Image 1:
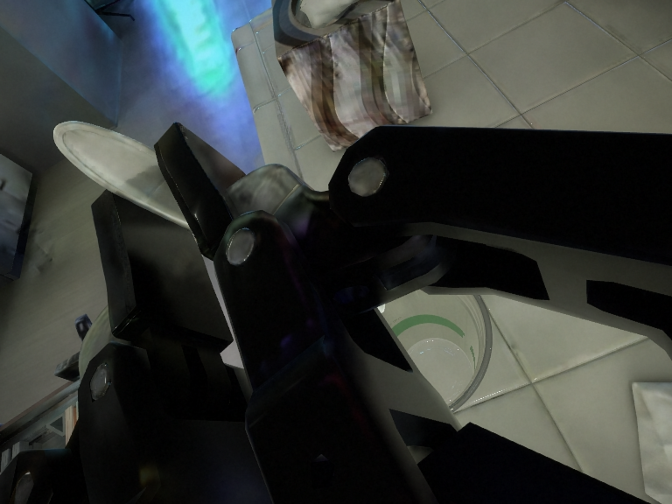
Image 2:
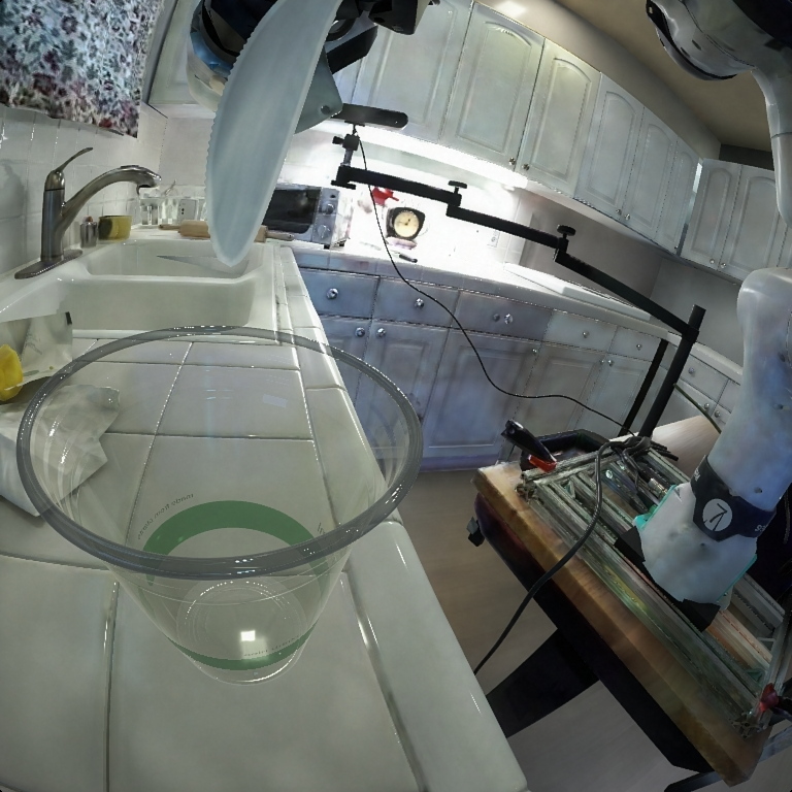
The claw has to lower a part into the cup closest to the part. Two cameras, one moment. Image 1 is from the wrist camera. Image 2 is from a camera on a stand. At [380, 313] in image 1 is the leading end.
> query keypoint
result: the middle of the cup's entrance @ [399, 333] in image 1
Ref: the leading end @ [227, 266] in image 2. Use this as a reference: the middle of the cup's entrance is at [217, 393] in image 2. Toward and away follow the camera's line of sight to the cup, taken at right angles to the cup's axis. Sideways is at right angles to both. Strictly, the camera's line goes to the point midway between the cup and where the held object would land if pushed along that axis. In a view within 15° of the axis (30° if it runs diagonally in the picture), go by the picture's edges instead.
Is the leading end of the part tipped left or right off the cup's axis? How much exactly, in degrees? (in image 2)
left, 6.5 degrees

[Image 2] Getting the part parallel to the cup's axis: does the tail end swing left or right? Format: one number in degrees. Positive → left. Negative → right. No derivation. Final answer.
6.5

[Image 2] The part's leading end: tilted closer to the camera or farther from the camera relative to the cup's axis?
closer

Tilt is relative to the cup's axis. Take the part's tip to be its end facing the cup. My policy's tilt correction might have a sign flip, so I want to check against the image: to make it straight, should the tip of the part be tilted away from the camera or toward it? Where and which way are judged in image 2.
The tip should be tilted away from the camera.

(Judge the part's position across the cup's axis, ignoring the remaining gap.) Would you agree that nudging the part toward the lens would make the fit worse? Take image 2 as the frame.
Yes

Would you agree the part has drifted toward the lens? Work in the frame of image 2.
Yes

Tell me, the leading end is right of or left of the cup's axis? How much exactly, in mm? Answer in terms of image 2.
right, 0.9 mm

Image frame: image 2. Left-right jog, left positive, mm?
0.9 mm
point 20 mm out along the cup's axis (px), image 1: [389, 321]
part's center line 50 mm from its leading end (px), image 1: [335, 287]
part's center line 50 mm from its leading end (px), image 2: [301, 35]
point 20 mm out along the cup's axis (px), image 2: [219, 307]
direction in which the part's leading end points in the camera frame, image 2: [-0.28, 0.90, 0.33]
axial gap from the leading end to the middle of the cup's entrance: 29.2 mm
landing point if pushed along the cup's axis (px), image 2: [221, 398]
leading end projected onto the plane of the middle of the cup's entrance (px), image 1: [396, 330]

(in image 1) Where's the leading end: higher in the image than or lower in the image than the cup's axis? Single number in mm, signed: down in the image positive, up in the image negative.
-1.7

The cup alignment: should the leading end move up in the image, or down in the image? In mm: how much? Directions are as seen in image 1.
down, 1.7 mm
